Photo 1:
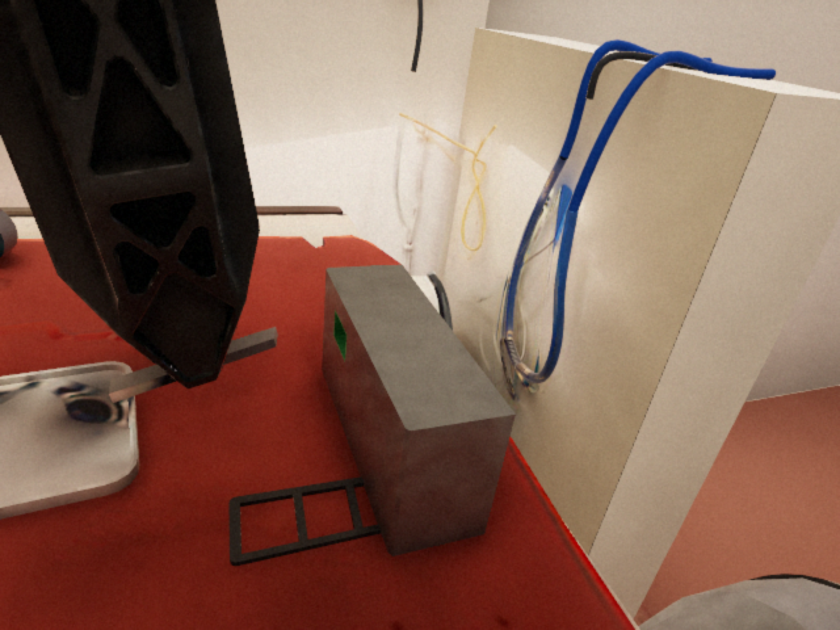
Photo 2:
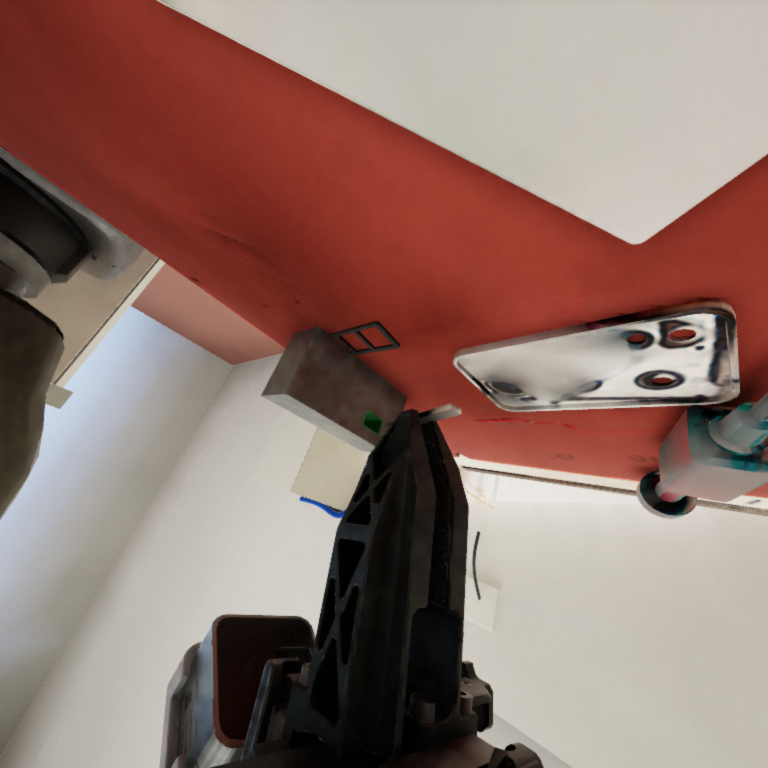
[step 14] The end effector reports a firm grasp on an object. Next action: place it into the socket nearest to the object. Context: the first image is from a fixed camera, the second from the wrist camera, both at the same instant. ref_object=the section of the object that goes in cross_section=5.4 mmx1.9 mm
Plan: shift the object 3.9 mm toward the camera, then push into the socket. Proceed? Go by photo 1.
No. That move goes the wrong way. Tilt the object's back end 14 degrees up in the image, pivoting on its leading end. Twist it 9 degrees clockwise, as seen from its back end. Shift the object 3.9 mm away from the camera. Then guide it straight in.
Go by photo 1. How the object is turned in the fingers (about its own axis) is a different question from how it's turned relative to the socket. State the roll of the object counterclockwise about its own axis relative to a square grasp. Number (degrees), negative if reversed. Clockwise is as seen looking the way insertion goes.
6
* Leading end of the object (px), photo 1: (279, 334)
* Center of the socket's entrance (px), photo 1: (339, 335)
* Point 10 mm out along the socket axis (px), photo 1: (292, 339)
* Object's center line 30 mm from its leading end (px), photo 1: (117, 387)
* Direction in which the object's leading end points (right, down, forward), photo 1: [0.88, -0.31, 0.37]
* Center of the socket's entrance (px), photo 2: (373, 422)
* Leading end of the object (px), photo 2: (389, 428)
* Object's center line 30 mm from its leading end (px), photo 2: (454, 410)
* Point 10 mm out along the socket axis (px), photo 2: (390, 423)
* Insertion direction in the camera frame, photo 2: [-0.72, 0.06, 0.69]
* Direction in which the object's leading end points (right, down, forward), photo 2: [-0.67, 0.29, 0.68]
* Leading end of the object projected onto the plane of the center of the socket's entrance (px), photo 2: (366, 426)
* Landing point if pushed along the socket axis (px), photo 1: (343, 329)
